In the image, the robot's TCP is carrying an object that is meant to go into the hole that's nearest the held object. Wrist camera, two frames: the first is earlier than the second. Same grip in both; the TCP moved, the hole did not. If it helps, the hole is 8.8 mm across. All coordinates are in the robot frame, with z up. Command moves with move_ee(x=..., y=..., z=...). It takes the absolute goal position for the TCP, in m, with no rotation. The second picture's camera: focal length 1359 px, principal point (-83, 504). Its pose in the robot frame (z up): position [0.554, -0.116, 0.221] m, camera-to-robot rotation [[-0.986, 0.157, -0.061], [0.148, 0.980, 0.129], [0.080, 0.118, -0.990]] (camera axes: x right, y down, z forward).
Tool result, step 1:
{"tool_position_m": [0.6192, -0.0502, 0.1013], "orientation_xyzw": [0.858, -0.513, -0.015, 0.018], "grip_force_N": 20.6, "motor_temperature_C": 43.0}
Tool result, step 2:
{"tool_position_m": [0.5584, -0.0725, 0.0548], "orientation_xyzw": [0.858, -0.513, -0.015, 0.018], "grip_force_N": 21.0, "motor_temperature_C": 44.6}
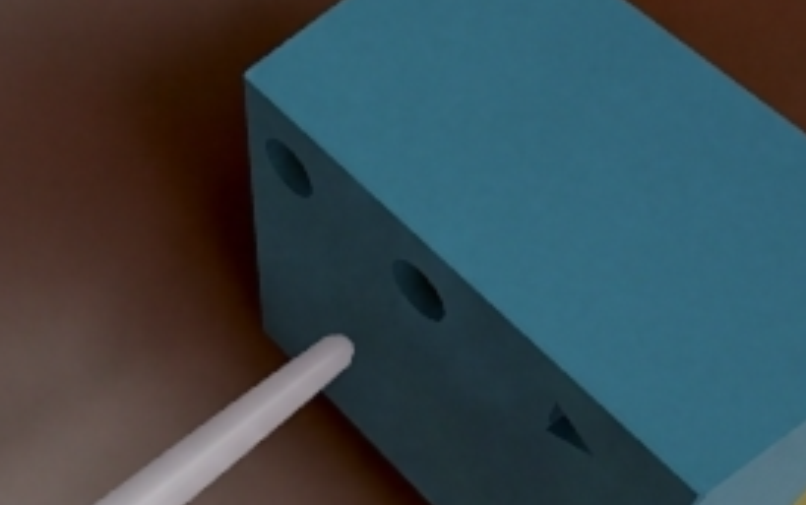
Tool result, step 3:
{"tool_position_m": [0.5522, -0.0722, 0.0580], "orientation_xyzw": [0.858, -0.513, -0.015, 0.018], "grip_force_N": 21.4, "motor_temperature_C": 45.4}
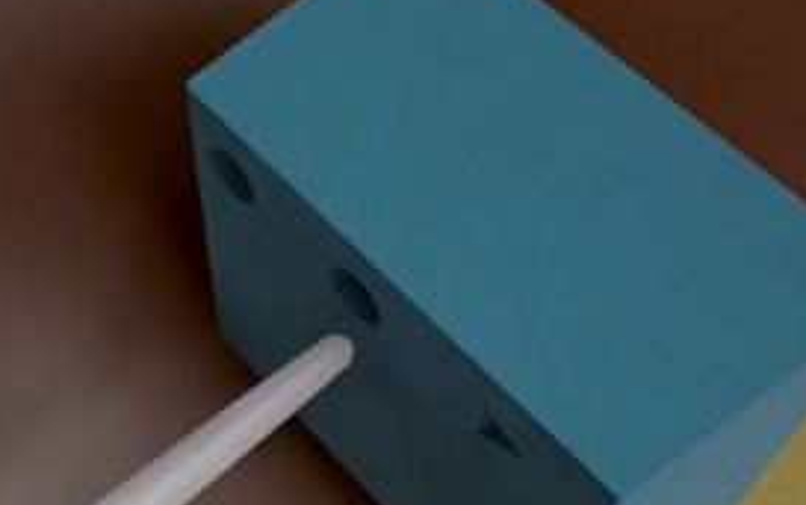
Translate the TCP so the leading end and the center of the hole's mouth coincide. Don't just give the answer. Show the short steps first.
Now at [0.5522, -0.0722, 0.0580]
Move by [0.0001, -0.0056, 0.0046]
x: 0.5522 + 0.0001 = 0.5523
y: -0.0722 - 0.0056 = -0.0778
z: 0.0580 + 0.0046 = 0.0626
Answer: move_ee(x=0.5523, y=-0.0778, z=0.0626)
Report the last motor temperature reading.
45.4 C
